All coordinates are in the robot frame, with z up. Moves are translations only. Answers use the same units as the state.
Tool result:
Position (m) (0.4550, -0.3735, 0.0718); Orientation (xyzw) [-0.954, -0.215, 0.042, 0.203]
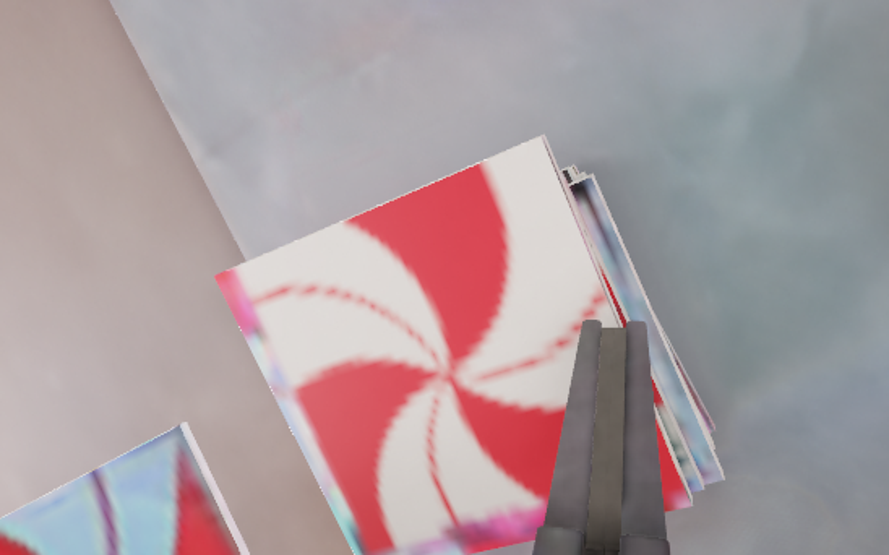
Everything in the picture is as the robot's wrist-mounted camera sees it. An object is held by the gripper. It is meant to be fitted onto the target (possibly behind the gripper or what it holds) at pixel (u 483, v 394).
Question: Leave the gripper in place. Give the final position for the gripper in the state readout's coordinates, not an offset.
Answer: (0.4550, -0.3735, 0.0718)
